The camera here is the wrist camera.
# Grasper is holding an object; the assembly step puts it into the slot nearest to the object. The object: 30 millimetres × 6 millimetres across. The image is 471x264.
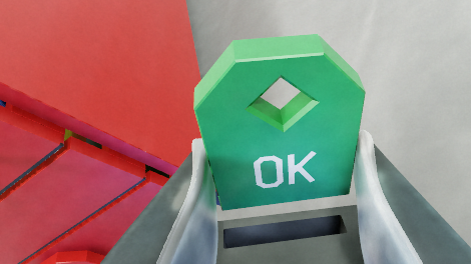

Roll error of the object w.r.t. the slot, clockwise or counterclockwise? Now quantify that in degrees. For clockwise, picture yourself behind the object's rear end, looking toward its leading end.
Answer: Clockwise, 0.9°
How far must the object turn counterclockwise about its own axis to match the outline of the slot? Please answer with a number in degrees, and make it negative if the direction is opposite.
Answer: 0.9
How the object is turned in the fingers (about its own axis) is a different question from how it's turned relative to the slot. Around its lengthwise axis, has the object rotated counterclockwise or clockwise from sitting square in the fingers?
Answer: Counterclockwise
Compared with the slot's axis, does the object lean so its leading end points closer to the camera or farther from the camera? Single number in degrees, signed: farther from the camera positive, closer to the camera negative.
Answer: 15.8
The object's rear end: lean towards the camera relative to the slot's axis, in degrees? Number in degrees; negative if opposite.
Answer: 15.8
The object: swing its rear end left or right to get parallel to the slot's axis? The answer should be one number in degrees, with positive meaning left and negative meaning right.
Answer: -0.6
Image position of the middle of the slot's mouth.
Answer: [285, 230]
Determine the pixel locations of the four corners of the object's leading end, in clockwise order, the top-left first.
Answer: [221, 190], [343, 175], [349, 195], [221, 211]
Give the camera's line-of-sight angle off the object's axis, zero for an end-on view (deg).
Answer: 36.1°
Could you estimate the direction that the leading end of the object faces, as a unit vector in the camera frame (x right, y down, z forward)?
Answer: [-0.02, 0.64, 0.77]
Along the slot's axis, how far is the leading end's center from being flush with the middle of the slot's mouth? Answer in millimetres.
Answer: 12.2 mm
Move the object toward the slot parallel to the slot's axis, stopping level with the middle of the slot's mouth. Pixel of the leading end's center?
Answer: [286, 230]
